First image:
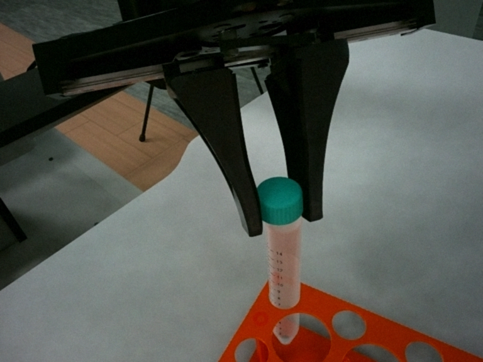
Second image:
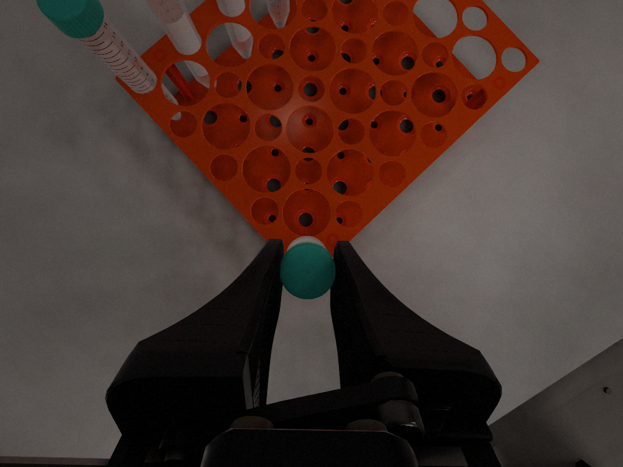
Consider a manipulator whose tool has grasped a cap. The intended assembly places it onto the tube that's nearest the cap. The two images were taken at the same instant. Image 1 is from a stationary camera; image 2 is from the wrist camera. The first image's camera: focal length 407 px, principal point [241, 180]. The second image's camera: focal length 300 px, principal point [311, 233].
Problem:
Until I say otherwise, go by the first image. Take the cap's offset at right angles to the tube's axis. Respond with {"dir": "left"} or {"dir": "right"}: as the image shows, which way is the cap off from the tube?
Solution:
{"dir": "left"}
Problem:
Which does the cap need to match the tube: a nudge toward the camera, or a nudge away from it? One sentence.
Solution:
It needs a nudge toward the camera.
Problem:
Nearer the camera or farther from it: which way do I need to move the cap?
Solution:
Nearer the camera.
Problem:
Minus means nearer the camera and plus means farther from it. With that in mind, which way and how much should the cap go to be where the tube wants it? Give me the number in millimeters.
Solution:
-4 mm
